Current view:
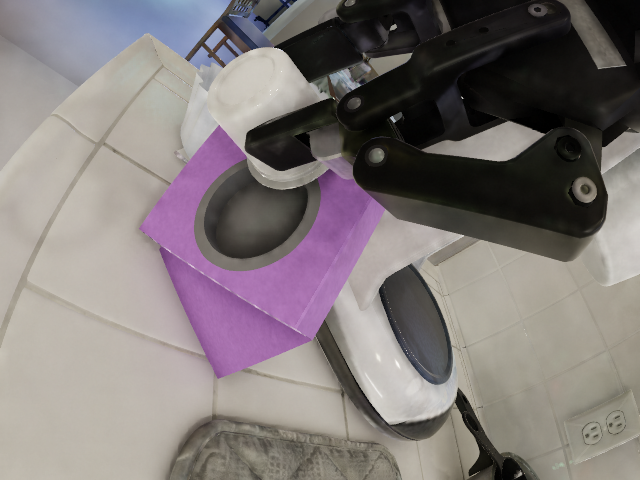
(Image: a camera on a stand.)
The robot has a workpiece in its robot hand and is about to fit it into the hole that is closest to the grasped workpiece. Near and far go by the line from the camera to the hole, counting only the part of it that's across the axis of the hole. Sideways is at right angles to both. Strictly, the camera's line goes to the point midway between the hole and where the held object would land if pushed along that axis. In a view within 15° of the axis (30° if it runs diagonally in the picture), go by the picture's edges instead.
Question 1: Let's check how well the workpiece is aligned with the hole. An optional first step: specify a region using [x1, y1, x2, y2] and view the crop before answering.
[130, 0, 490, 360]
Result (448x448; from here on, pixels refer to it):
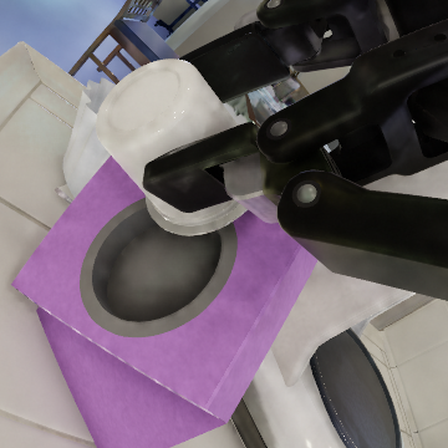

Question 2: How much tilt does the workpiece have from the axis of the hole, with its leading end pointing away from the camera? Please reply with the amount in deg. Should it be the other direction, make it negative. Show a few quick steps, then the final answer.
If it were straight, the workpiece would be seen about 48° from end-on
It's seen about 42° from end-on
Its back end leans 48 - 42 = 6° toward the camera, so its leading end points away from the camera
=> 6

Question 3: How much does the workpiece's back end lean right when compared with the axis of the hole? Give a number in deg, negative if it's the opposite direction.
-10

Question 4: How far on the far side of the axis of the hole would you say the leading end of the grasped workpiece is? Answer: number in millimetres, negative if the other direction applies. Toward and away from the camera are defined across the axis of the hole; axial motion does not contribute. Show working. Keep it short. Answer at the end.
Leading end at (204, 176), hole at (153, 256)
Gap along the axis ≈ 5.8 mm
Pushed straight in, it lands at (209, 186)
Its miss has a component of 33.2 px away from the camera
Scale that way ≈ 1.96 px/mm
Offset = 33.2 / 1.96 = 16.9 mm
=> 16.9

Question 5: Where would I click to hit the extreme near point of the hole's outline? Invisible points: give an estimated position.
(178, 310)

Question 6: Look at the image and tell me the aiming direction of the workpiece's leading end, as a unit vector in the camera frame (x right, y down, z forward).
[0.35, 0.29, 0.89]

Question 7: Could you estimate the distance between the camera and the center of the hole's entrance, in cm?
14.8 cm

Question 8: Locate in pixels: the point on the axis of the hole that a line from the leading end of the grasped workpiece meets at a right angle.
(146, 247)
